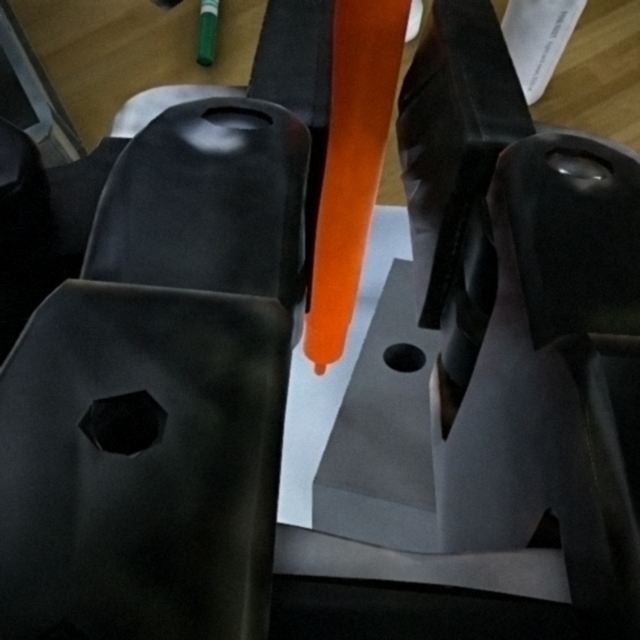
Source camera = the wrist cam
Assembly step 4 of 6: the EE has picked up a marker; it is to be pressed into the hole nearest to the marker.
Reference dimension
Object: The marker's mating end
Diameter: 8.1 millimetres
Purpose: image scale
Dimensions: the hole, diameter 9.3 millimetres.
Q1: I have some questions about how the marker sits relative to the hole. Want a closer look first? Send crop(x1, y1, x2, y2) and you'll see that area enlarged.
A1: crop(170, 140, 510, 480)
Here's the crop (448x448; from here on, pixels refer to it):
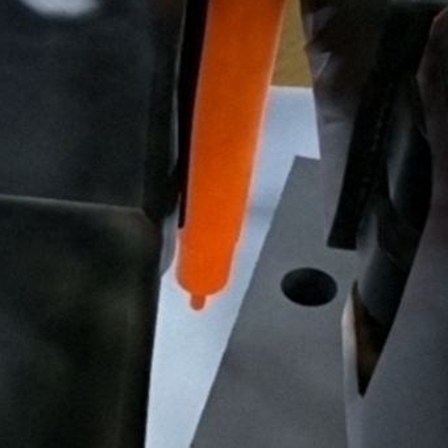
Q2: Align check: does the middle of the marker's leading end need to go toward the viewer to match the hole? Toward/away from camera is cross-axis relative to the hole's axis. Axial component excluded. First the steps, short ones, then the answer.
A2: Leading end at [196, 307], hole at [309, 286]
Gap along the axis ≈ 2.2 mm
Pushed straight in, it lands at [196, 317]
Its miss has a component of 38.9 px toward the viewer
Scale that way ≈ 4.31 px/mm
Offset = 38.9 / 4.31 = 9.0 mm
Answer: No
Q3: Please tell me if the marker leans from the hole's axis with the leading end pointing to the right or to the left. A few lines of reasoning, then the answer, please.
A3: Leading end at [196, 307]
50 mm back along its center line: [231, 73]
If it were straight, that would be at [201, 13]
The difference has a component of 37.1 px to the right
At about 8.44 px/mm, that's 37.1 / 8.44 = 4.4 mm
Its back end leans asin(4.4 / 50) = 5° that way, so its leading end points to the left
Answer: Left
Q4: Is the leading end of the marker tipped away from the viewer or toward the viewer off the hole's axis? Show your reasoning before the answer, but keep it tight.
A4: If it were straight, the marker would be seen about 46° from end-on
It's seen about 33° from end-on
Its back end leans 46 - 33 = 13° toward the viewer, so its leading end points away from the viewer
Answer: Away
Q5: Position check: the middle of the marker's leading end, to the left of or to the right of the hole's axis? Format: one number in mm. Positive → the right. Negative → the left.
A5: -17.7
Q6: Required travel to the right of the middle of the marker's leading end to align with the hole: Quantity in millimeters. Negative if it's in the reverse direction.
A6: +17.7
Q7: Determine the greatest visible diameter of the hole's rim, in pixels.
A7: 57
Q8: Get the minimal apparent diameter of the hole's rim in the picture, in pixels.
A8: 38
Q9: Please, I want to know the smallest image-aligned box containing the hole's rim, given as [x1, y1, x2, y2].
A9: [280, 267, 337, 306]
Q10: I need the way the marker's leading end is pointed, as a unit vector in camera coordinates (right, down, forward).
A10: [-0.08, 0.59, 0.80]
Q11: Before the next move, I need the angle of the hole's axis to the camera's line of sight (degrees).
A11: 47
